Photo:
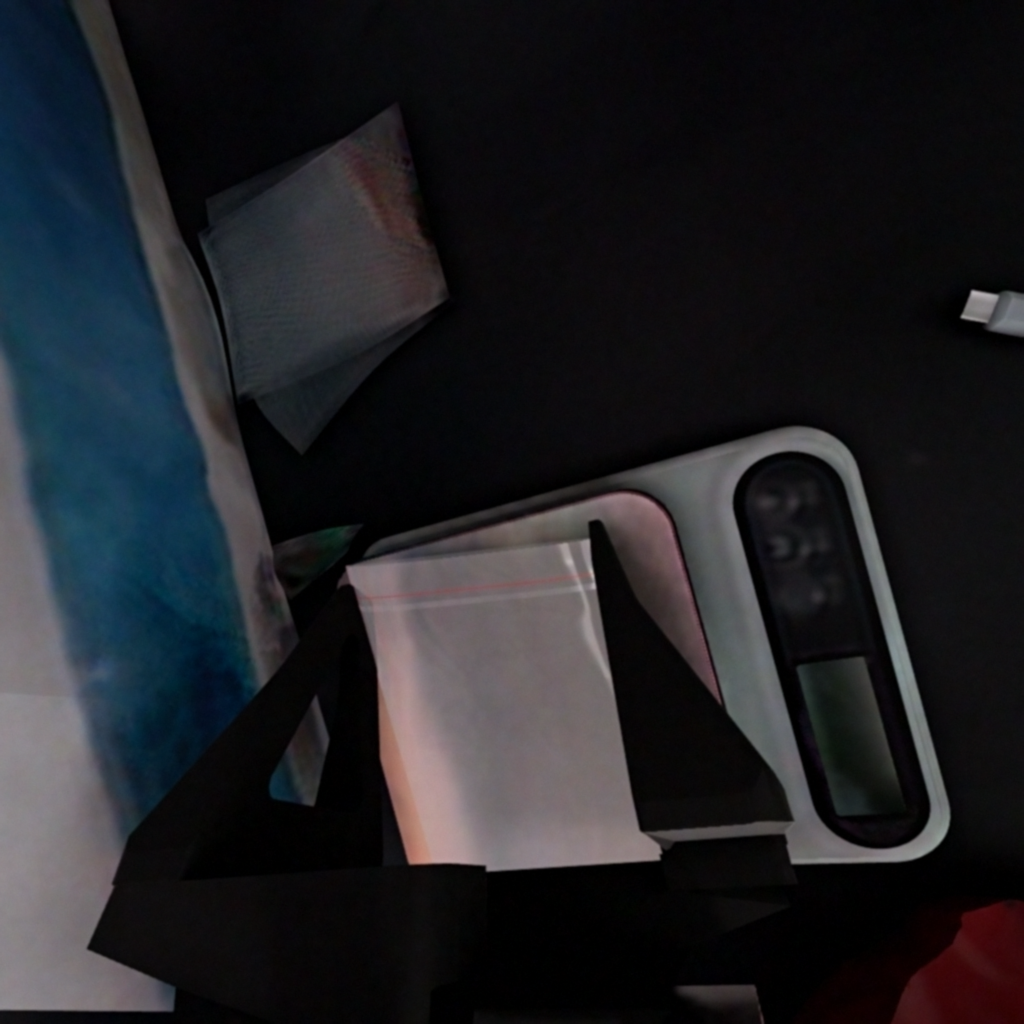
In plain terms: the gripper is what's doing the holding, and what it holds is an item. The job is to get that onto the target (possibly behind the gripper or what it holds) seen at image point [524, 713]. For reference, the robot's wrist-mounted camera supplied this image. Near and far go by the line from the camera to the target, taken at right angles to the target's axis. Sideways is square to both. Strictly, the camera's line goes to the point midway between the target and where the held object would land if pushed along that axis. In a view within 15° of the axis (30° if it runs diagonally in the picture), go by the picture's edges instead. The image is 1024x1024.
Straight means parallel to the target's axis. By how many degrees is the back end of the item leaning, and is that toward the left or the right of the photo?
4°, toward the right.
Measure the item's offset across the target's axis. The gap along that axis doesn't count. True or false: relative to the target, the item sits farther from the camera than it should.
False
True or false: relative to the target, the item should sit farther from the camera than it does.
True
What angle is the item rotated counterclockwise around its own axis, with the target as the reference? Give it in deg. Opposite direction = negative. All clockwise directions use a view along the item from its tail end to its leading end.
-1
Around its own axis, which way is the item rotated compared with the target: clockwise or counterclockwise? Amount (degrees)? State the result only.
1° clockwise
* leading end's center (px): [511, 721]
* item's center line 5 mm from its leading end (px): [507, 730]
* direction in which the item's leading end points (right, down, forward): [0.23, -0.11, 0.97]
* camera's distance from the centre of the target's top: 17.9 cm
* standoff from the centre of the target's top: 15.6 mm
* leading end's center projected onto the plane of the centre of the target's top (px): [526, 698]
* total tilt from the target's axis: 5°
